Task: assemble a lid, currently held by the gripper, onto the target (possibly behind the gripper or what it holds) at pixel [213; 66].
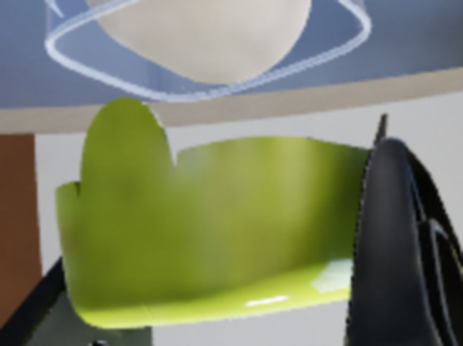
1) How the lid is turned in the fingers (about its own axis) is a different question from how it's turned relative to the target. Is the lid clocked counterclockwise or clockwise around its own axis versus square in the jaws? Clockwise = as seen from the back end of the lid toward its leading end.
counterclockwise
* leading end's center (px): (220, 123)
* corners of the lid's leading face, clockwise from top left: (93, 107), (138, 90), (318, 132), (278, 145)
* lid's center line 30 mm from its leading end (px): (247, 311)
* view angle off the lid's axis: 74 deg
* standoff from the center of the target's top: 9.9 mm
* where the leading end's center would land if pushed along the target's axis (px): (212, 66)
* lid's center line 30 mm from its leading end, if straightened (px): (248, 310)
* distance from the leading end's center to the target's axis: 0.2 mm
